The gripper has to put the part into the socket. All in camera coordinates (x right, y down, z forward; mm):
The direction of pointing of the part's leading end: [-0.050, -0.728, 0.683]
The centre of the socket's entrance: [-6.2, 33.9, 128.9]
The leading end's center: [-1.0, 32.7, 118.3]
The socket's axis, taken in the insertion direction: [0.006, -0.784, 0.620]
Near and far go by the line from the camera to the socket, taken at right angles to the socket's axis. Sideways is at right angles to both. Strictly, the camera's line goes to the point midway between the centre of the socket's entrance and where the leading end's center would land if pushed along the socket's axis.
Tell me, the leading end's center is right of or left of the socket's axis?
right

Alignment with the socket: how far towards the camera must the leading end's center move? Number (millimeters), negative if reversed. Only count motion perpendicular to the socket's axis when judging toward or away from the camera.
-9

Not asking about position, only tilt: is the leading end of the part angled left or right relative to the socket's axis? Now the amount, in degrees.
left, 3.1°

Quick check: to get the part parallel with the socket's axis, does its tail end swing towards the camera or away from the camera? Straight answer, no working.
away
